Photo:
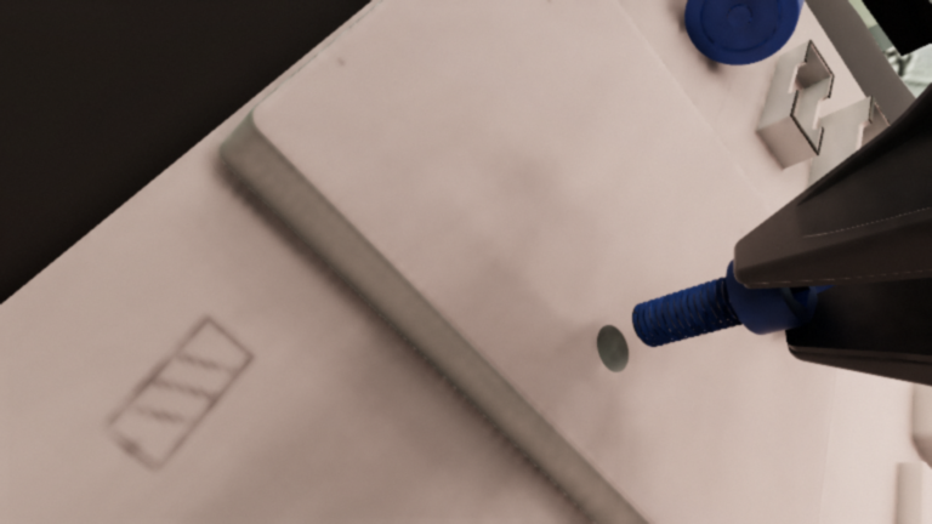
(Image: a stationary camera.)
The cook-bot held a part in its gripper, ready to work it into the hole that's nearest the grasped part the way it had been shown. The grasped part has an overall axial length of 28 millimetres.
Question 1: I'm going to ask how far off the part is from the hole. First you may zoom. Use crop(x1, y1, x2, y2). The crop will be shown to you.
crop(540, 200, 810, 470)
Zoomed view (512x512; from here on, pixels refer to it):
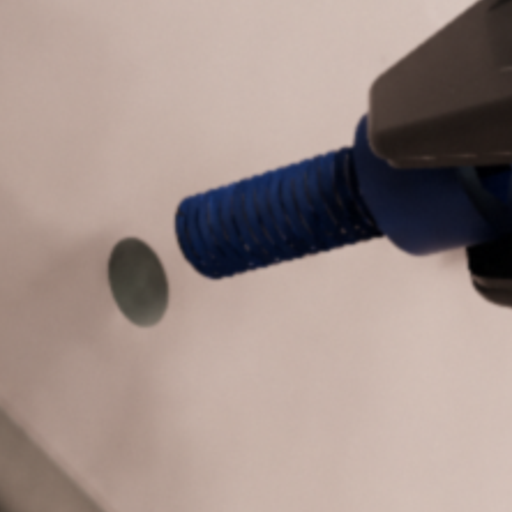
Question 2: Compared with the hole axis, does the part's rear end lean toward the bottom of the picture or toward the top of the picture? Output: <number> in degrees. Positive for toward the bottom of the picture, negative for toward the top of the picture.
-1
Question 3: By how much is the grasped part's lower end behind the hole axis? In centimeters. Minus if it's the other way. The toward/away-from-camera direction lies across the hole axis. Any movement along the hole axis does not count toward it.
-0.06
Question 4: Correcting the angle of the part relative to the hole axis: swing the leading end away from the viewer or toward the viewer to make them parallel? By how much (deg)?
Away, 1°
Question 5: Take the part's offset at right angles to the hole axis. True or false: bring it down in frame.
True
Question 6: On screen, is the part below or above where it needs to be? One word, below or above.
above
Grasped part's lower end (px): [200, 238]
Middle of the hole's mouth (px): [139, 281]
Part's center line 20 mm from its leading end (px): [393, 184]
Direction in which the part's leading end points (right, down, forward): [-0.62, 0.30, 0.72]
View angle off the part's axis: 56°
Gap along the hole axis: 0.88 cm
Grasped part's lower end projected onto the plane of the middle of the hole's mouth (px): [129, 257]
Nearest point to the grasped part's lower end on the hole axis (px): [211, 264]
